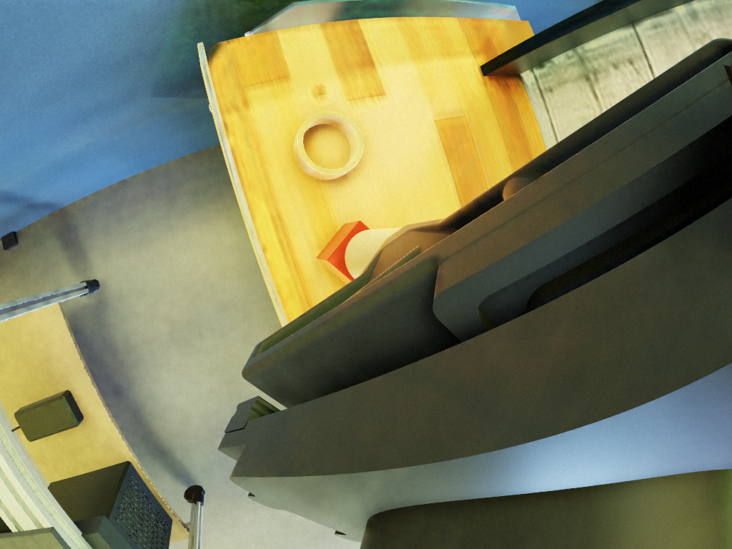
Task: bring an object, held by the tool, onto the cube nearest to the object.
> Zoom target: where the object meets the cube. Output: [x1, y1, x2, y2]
[310, 140, 480, 310]
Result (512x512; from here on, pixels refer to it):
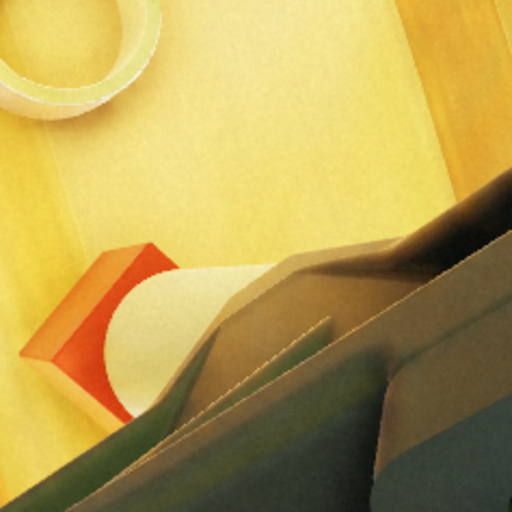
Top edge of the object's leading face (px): [188, 270]
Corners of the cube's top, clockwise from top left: [151, 238], [265, 344], [171, 464], [50, 361]
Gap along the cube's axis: 2.2 mm
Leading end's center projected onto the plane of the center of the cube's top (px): [177, 351]
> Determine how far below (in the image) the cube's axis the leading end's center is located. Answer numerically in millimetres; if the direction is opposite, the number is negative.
-0.5
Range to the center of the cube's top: 19.2 cm
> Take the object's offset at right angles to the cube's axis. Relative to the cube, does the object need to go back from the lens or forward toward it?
Forward toward the lens, 3.0 mm.
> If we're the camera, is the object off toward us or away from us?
away from us
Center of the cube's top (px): [161, 352]
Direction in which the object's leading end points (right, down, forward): [-0.34, -0.09, 0.94]
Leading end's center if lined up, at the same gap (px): [165, 352]
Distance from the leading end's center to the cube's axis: 3.0 mm
